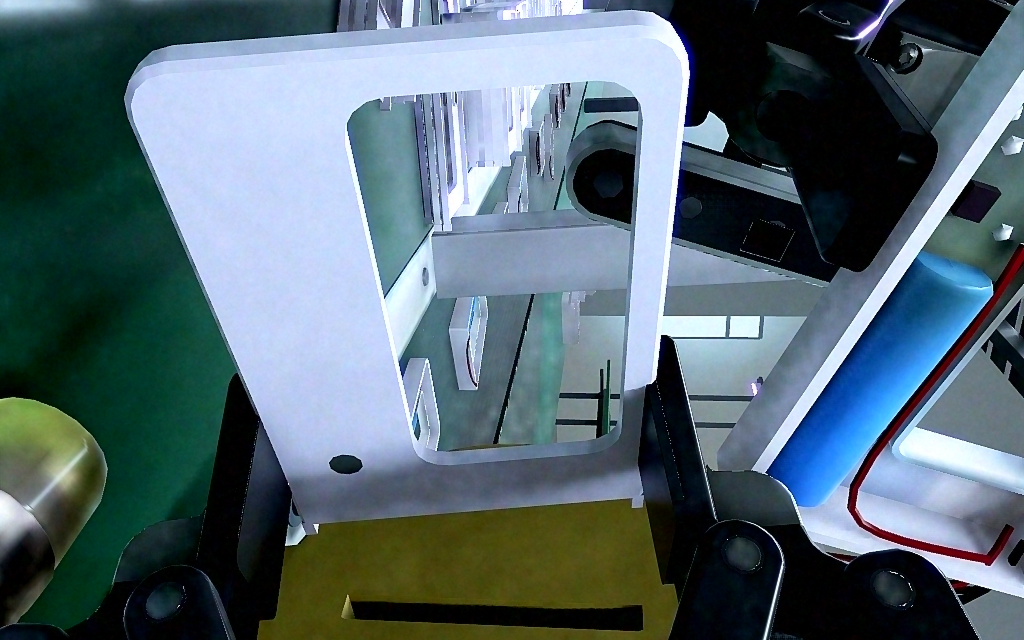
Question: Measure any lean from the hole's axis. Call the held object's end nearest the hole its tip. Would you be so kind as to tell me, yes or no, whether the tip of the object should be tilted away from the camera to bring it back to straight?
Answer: No
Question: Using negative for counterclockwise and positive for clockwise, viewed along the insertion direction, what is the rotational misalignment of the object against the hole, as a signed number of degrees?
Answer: -8.6°
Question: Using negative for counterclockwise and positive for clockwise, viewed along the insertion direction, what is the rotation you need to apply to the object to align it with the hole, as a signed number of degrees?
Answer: +8.6°
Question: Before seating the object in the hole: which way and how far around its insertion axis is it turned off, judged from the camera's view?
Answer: counterclockwise 8.6°
